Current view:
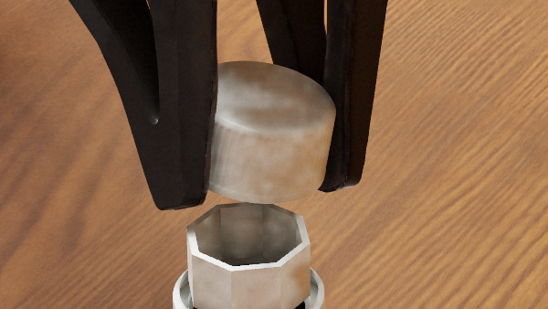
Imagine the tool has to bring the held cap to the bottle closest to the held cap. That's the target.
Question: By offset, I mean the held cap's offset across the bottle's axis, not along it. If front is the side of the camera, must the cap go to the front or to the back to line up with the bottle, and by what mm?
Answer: To the front, 16 mm.

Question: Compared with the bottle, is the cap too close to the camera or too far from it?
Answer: Too far

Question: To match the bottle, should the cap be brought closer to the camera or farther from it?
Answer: Closer

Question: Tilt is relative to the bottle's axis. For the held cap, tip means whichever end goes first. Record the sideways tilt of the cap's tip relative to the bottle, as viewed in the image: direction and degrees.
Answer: Left, 10°

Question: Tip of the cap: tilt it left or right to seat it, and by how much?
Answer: Right by 10°

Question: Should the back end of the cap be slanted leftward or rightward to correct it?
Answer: It should be slanted leftward.

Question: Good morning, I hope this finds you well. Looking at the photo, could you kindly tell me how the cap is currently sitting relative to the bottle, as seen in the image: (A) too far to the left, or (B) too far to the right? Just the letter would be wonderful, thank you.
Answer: B
